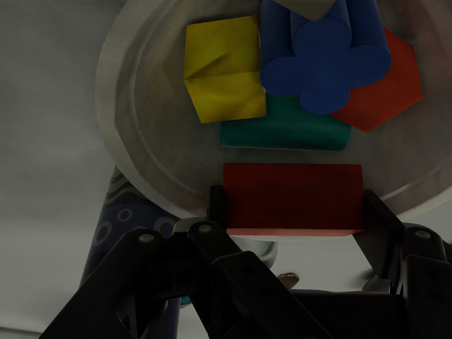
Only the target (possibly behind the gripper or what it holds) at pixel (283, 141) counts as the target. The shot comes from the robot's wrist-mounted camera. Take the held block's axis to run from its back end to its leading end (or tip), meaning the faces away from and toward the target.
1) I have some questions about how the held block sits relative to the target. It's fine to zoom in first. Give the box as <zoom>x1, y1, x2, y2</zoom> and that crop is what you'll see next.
<zoom>170, 60, 390, 280</zoom>
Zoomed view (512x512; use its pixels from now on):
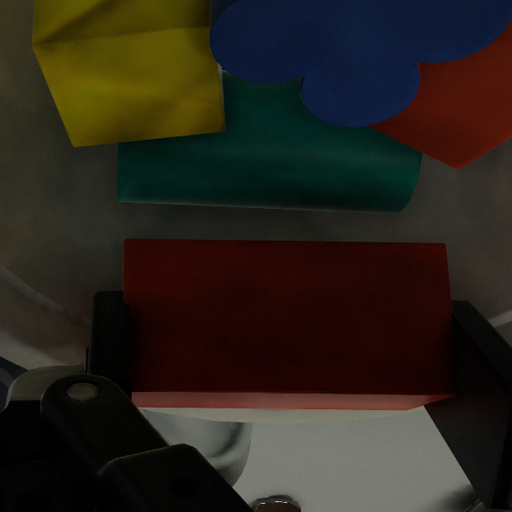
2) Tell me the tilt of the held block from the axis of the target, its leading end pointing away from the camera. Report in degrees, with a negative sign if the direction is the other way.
-24
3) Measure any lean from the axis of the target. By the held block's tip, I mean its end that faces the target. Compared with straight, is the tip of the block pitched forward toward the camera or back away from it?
The tip is pitched forward toward the camera.
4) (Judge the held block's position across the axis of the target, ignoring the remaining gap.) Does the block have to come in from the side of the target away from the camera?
Yes
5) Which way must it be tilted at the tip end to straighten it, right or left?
left
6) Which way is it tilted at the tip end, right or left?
right
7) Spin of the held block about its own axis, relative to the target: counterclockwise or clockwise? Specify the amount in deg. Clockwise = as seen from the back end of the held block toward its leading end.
0°
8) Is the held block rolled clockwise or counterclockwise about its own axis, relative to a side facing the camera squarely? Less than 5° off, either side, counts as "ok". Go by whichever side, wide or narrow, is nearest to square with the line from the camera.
Clockwise
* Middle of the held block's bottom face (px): (272, 260)
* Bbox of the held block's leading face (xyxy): [122, 237, 447, 279]
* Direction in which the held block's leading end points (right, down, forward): [0.01, -0.96, 0.26]
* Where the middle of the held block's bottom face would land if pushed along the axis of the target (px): (268, 219)
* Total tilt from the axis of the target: 24°
